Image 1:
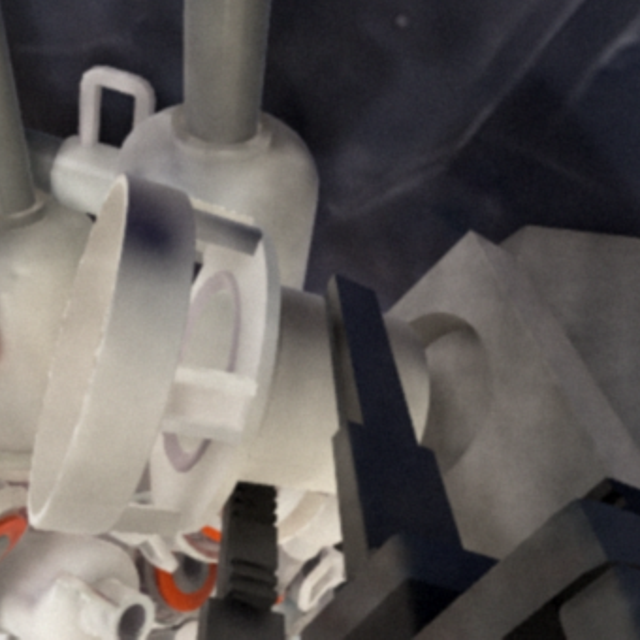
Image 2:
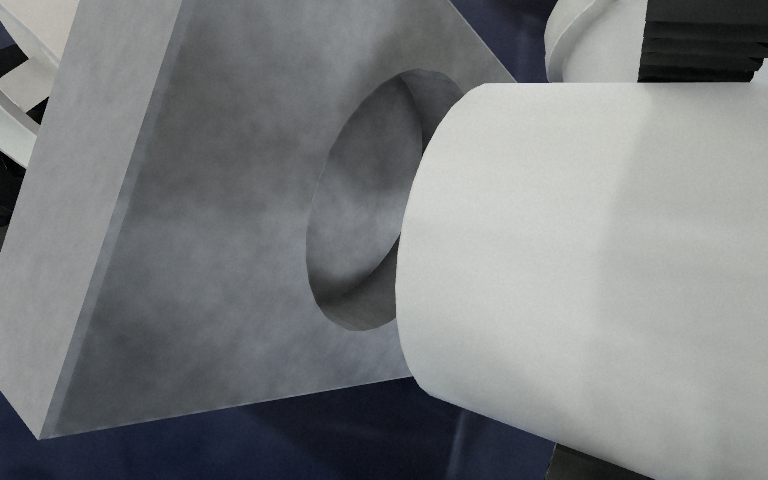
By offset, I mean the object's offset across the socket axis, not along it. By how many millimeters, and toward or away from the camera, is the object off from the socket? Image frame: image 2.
13.2 mm toward the camera.
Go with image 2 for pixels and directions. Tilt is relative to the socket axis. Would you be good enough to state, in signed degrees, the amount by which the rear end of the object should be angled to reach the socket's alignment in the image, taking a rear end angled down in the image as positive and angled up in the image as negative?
+9.8°
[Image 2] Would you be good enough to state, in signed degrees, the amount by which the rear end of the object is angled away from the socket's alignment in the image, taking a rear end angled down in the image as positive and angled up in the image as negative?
-9.8°
